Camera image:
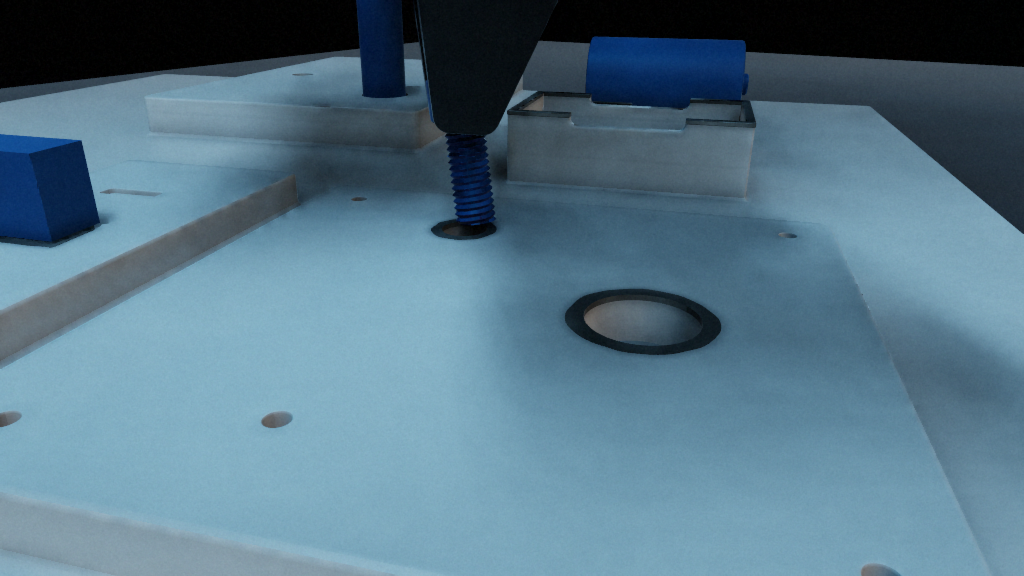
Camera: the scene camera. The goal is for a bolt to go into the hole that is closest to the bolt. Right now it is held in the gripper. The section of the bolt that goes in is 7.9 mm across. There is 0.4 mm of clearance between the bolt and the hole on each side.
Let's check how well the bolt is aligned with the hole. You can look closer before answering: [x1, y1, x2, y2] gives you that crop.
[400, 90, 560, 250]
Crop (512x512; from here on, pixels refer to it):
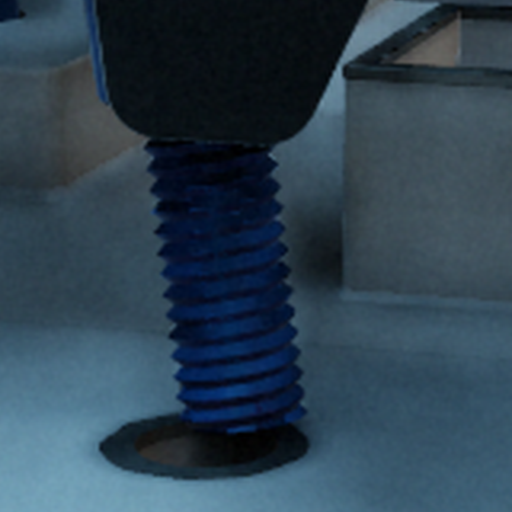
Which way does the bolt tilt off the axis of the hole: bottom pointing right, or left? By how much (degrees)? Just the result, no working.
6 deg right
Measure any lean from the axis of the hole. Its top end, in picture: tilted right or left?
left
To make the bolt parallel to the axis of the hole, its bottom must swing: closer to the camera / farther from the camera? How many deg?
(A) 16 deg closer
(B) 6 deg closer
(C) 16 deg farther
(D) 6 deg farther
D
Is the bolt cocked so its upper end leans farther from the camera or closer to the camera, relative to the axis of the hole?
farther
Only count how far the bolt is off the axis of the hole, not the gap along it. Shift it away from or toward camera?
Toward
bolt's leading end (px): x=244, y=419
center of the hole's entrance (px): x=205, y=444
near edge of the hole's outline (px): x=205, y=467
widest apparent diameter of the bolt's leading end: 128 px
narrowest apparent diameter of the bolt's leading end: 26 px
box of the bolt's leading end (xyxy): [180, 404, 307, 434]
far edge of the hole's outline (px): x=206, y=421
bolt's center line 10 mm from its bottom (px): x=223, y=258
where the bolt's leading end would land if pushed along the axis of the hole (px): x=244, y=432
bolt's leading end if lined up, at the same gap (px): x=205, y=431
